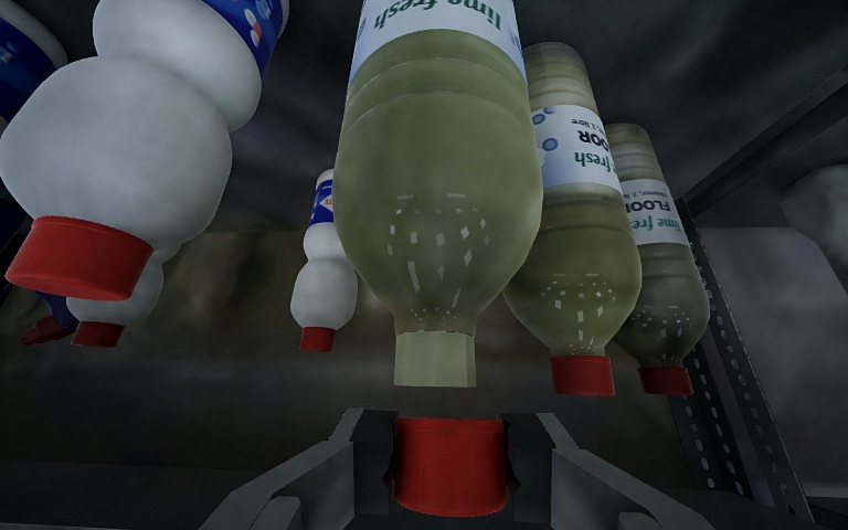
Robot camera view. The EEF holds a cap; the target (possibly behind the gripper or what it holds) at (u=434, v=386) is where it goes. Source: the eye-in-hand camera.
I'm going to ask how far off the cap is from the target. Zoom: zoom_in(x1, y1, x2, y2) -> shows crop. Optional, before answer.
zoom_in(370, 350, 550, 530)
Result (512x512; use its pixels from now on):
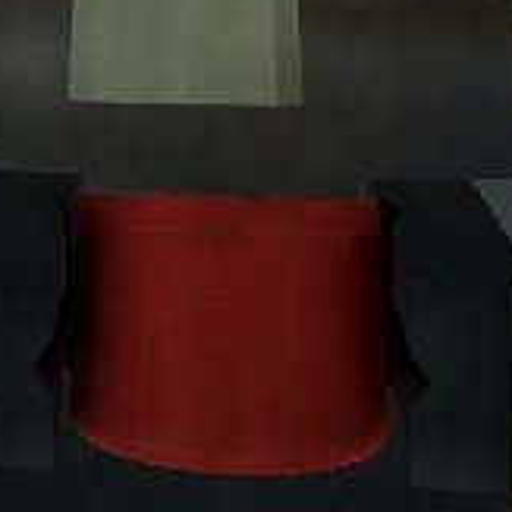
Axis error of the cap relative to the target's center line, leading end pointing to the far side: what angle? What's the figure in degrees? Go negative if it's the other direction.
6
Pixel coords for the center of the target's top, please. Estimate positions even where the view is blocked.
[183, 103]
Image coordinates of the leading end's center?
[223, 195]
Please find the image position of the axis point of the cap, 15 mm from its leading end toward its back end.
[226, 377]
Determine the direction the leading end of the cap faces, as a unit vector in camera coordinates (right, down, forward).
[0.02, -0.88, 0.47]
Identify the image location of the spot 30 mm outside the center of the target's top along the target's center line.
[181, 447]
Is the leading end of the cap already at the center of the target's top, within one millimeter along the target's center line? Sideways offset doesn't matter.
no
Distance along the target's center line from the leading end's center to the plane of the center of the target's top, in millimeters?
9 mm
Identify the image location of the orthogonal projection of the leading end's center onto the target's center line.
[182, 192]
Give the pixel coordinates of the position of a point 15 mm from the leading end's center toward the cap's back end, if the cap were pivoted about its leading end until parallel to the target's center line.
[225, 373]
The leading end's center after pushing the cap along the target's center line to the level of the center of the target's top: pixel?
[222, 104]
